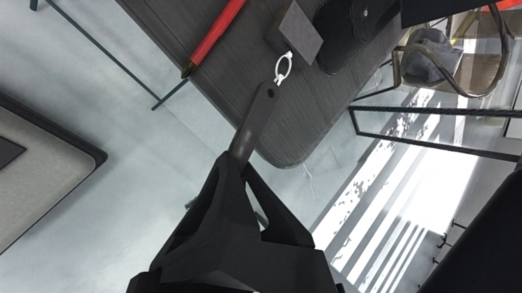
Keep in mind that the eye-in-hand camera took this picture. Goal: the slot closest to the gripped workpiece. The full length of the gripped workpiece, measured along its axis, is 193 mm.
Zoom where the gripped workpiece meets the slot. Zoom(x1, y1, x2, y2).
zoom(240, 10, 340, 110)
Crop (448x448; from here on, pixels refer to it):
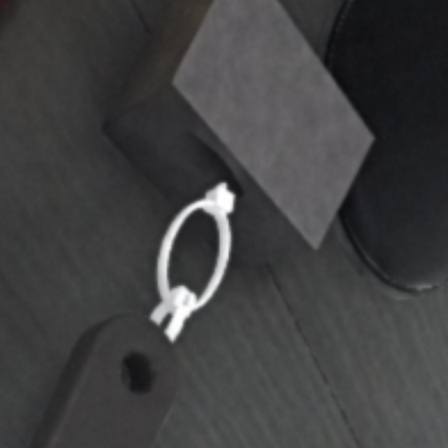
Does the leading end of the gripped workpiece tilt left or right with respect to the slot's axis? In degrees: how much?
2 degrees left
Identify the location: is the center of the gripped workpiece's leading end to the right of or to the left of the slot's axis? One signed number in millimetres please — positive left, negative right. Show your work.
Leading end at (225, 188), slot at (212, 166)
Gap along the axis ≈ 2.8 mm
Pushed straight in, it lands at (231, 176)
Its miss has a component of 22.1 px right
Scale that way ≈ 4.86 px/mm
Offset = 22.1 / 4.86 = 4.5 mm
=> -4.5
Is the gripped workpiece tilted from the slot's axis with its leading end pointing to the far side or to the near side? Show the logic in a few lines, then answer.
If it were straight, the gripped workpiece would be seen about 57° from end-on
It's seen about 53° from end-on
Its back end leans 57 - 53 = 4° to the near side, so its leading end points to the far side
=> far side
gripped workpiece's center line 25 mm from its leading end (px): (177, 291)
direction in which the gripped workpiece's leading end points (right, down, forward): [0.41, -0.90, 0.11]
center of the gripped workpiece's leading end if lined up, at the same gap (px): (206, 178)
